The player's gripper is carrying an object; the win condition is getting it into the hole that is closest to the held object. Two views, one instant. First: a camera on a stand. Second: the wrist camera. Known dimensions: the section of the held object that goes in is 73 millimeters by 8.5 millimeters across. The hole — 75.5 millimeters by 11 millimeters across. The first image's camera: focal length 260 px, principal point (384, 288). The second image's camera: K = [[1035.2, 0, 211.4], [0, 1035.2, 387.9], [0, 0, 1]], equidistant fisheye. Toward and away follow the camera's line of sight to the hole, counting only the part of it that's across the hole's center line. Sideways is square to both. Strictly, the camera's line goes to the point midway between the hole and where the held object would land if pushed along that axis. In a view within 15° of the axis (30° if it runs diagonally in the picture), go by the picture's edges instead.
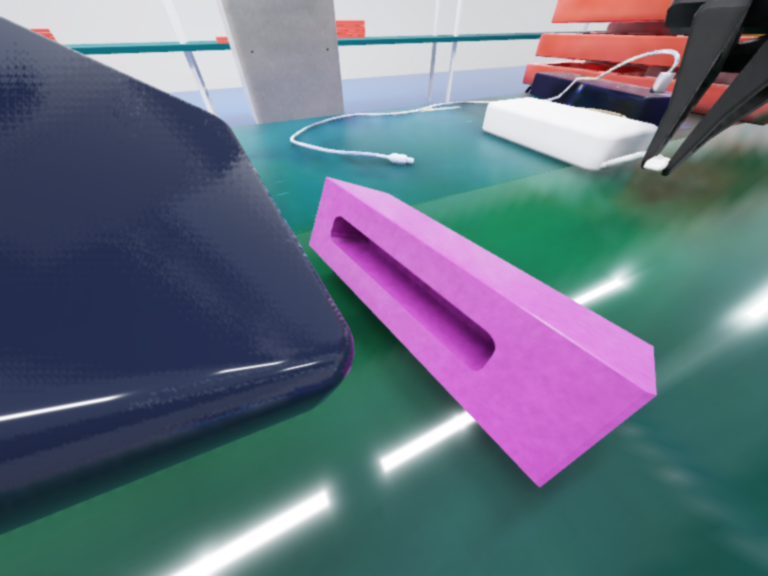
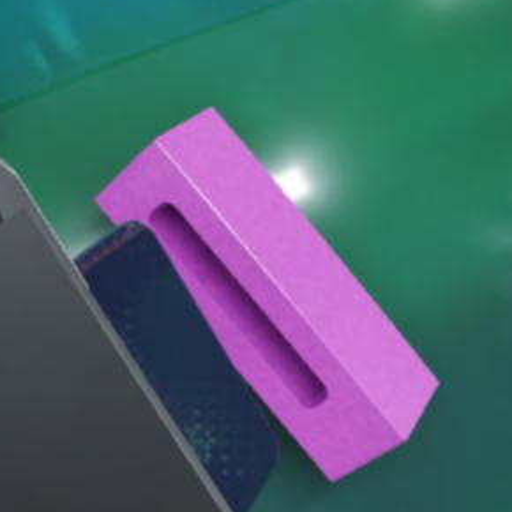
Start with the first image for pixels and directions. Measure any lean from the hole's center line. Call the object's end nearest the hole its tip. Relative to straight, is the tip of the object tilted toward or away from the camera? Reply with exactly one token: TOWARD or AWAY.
AWAY
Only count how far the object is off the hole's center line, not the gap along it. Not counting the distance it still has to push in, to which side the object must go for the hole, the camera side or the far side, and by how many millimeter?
To the far side, 5.3 mm.
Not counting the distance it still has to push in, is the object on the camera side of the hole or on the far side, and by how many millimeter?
On the camera side, 5.3 mm.
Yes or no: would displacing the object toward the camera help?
No
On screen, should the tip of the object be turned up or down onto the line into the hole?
up
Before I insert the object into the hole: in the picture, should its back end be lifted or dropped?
Dropped
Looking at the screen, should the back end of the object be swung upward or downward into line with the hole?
downward
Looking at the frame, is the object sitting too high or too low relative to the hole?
Too high
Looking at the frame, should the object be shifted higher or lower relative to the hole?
Lower
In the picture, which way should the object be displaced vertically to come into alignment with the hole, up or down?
Down
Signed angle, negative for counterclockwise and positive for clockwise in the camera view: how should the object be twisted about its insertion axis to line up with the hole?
-12°
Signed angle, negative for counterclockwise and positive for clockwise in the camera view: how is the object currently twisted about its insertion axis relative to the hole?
12°
